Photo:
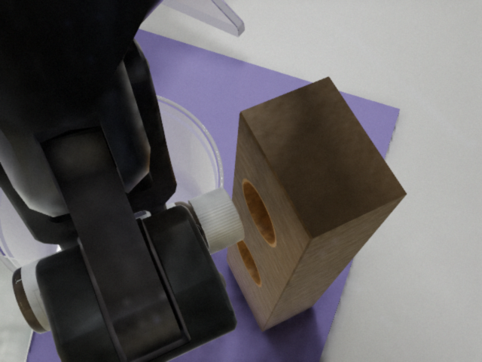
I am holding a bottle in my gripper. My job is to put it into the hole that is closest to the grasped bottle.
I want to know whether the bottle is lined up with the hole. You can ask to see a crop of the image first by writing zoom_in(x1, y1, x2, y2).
zoom_in(160, 120, 320, 280)
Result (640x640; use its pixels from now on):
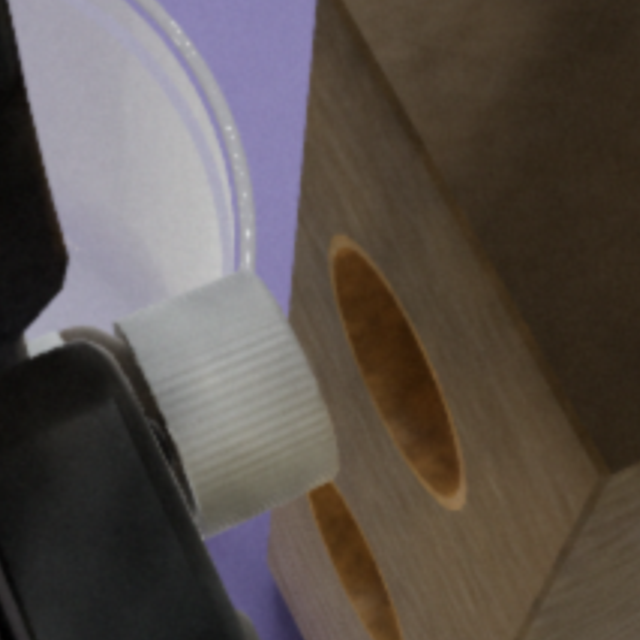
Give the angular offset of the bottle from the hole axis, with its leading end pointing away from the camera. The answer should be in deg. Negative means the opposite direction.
-2
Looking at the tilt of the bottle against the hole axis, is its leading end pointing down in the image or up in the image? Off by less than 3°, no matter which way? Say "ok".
ok
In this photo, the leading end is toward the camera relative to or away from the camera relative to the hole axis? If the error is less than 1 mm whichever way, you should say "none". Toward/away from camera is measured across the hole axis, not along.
away
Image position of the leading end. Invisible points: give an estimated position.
(293, 371)
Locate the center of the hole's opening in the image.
(394, 372)
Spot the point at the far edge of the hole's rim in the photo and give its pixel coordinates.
(367, 383)
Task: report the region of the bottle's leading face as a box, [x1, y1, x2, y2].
[247, 265, 343, 476]
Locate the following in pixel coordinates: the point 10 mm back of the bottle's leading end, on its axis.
(194, 414)
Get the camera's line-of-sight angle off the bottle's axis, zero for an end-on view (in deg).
81°
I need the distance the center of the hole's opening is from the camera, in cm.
19.5 cm
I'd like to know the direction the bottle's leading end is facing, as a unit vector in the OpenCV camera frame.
[0.90, -0.38, 0.19]
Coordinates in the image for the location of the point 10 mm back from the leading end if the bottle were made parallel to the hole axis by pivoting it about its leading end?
(195, 415)
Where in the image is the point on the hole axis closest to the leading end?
(318, 407)
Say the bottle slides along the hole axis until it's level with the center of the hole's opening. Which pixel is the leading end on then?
(369, 337)
